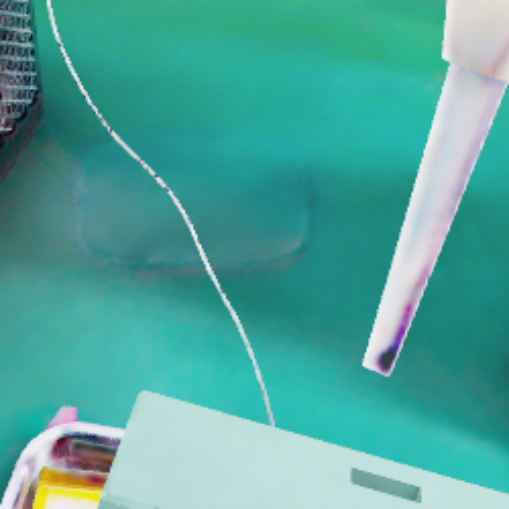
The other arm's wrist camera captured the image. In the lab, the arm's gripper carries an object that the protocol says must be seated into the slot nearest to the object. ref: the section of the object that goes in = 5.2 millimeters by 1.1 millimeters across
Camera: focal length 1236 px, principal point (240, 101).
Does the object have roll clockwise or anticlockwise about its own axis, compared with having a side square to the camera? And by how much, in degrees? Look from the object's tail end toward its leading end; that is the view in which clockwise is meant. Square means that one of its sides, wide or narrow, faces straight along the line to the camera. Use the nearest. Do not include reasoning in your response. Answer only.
7 degrees clockwise

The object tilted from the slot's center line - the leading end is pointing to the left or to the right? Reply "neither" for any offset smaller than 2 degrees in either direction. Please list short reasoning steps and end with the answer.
Leading end at (376, 370)
30 mm back along its center line: (476, 75)
If it were straight, that would be at (471, 72)
The difference has a component of 6.0 px to the right
At about 11.41 px/mm, that's 6.0 / 11.41 = 0.5 mm
Its tail end leans asin(0.5 / 30) = 1° that way, so its leading end points to the left
Final answer: neither

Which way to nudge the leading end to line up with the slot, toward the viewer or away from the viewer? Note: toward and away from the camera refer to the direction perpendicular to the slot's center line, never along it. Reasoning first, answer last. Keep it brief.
Leading end at (376, 370), slot at (386, 485)
Gap along the axis ≈ 12.9 mm
Pushed straight in, it lands at (338, 487)
Its miss has a component of 18.6 px toward the viewer
Scale that way ≈ 5.0 px/mm
Offset = 18.6 / 5.0 = 3.7 mm
Final answer: Away

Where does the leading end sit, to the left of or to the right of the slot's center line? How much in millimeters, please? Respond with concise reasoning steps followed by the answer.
Leading end at (376, 370), slot at (386, 485)
Gap along the axis ≈ 12.9 mm
Pushed straight in, it lands at (338, 487)
Its miss has a component of 44.3 px to the left
Scale that way ≈ 10.34 px/mm
Offset = 44.3 / 10.34 = 4.3 mm
Final answer: 4.3 mm left

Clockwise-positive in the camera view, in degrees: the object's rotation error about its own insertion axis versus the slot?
16°

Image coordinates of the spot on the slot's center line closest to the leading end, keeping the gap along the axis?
(423, 370)
